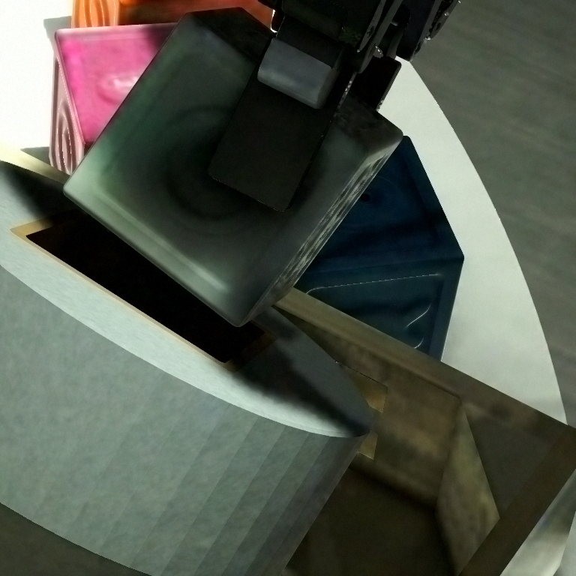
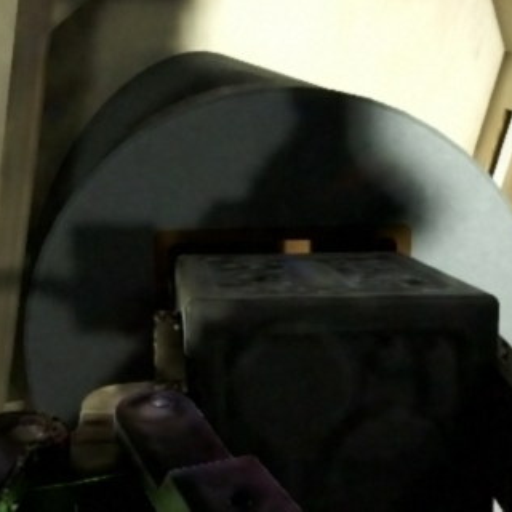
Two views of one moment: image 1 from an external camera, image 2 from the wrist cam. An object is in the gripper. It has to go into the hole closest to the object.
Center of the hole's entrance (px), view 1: (150, 286)
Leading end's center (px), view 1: (175, 247)
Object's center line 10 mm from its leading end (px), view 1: (198, 215)
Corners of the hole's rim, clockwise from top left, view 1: (23, 236), (83, 216), (266, 332), (224, 364)
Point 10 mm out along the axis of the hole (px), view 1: (170, 252)
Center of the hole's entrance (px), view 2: (281, 350)
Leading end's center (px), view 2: (288, 365)
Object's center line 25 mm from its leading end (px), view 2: (309, 400)
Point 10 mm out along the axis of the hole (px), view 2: (286, 365)
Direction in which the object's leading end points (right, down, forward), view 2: [0.01, -0.11, 0.99]
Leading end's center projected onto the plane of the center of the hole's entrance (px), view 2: (282, 348)
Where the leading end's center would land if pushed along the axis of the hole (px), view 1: (152, 287)

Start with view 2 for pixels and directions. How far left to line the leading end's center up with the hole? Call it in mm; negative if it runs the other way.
+0.4

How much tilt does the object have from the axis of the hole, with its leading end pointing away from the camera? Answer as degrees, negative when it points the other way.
+4.1

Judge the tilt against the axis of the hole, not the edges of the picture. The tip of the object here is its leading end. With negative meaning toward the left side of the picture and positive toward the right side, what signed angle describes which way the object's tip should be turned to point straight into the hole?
+3.9°

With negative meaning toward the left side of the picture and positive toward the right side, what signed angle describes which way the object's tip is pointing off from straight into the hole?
-3.9°

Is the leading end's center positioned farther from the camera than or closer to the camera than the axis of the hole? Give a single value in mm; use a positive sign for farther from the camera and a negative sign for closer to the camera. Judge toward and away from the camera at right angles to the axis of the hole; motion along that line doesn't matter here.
-0.5

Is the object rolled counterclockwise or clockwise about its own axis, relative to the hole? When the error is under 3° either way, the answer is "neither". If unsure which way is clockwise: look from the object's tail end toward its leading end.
neither
